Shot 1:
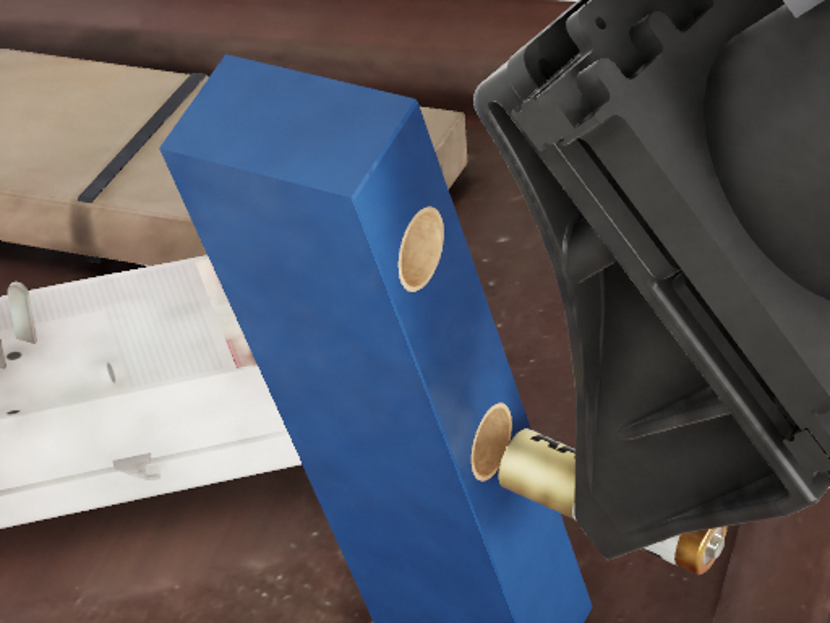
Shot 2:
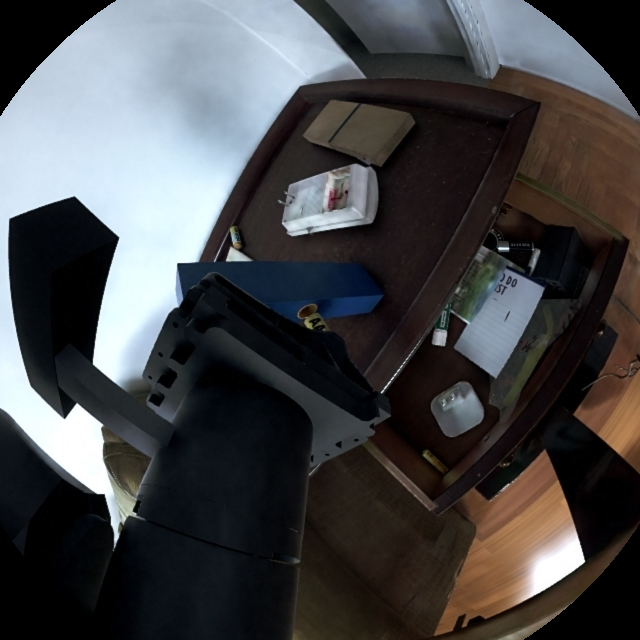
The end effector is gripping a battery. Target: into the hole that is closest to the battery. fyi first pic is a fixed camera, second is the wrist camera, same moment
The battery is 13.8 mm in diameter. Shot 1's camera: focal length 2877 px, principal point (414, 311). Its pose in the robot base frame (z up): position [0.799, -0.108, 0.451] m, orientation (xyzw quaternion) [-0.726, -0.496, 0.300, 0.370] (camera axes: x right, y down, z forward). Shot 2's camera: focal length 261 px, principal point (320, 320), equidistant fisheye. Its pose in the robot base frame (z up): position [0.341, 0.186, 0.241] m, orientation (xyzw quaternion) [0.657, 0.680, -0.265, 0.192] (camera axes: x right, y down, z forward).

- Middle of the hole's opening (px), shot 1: (491, 442)
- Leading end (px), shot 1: (513, 457)
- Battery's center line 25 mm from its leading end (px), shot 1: (614, 501)
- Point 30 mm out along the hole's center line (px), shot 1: (613, 478)
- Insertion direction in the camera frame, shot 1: [-0.85, -0.24, 0.47]
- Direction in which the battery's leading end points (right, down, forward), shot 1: [-0.84, -0.36, 0.40]
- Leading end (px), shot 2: (311, 317)
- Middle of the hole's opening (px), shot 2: (307, 311)
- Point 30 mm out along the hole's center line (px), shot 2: (325, 341)
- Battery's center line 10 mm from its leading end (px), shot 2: (318, 327)
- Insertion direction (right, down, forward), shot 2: [-0.45, -0.76, 0.46]
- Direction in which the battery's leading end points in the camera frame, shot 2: [-0.52, -0.78, 0.33]
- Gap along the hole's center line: 5.8 mm
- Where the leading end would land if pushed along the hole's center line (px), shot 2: (308, 312)
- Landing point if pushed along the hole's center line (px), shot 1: (490, 450)
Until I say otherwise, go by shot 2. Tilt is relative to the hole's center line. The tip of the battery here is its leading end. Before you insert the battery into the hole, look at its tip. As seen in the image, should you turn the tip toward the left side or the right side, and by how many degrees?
The right side, 3 degrees
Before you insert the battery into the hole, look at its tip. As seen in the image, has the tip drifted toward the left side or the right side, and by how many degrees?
The left side, 3 degrees
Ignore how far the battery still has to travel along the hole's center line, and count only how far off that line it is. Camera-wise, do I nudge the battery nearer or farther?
nearer
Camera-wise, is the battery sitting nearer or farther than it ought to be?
farther
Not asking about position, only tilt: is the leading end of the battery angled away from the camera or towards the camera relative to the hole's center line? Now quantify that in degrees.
8° towards
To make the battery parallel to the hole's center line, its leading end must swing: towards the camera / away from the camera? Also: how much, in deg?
8° away
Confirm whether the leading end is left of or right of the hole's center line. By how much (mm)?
0.2 mm right
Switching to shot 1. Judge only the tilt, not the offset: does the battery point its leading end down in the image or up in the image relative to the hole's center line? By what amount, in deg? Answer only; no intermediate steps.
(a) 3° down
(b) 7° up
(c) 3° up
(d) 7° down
b
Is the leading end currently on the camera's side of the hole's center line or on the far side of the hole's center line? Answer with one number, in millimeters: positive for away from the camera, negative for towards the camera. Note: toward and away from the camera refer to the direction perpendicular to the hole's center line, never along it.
0.6
